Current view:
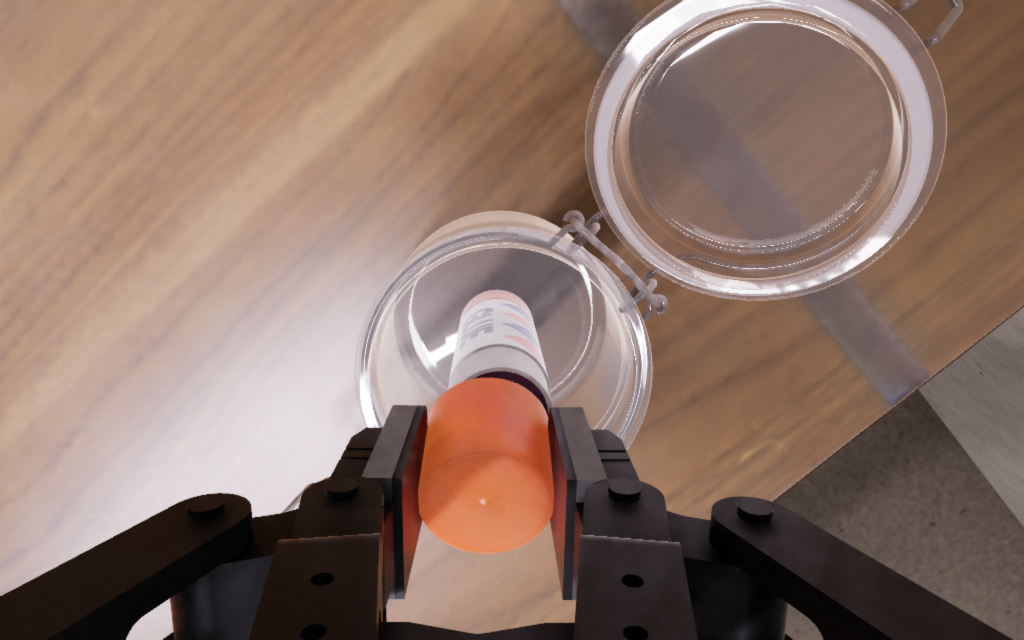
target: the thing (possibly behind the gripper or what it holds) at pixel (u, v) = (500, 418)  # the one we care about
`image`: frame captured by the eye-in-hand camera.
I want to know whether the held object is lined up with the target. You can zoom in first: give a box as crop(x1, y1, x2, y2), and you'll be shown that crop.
crop(350, 280, 620, 550)
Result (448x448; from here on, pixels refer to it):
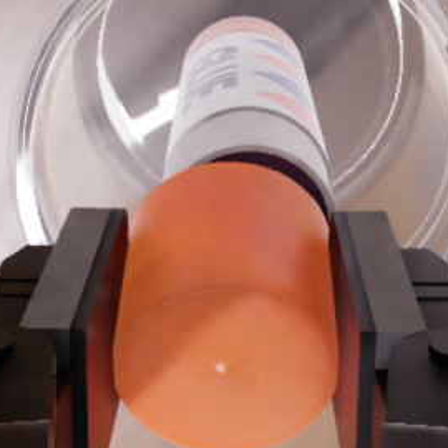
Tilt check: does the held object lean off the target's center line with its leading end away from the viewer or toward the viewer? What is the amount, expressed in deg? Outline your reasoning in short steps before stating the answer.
If it were straight, the held object would be seen about 21° from end-on
It's seen about 36° from end-on
Its tail end leans 36 - 21 = 15° away from the viewer, so its leading end points toward the viewer
Final answer: toward, 15 degrees
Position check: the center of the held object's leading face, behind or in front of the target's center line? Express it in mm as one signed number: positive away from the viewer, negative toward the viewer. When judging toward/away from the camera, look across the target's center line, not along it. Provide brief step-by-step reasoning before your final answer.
Leading end at [229, 247], target at [248, 230]
Gap along the axis ≈ 7.7 mm
Pushed straight on, it lands at [229, 227]
Its miss has a component of 3.6 px toward the viewer
Scale that way ≈ 6.75 px/mm
Offset = 3.6 / 6.75 = 0.5 mm
Final answer: -0.5
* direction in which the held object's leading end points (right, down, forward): [-0.01, -0.46, 0.89]
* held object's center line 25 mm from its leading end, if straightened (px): [228, 326]
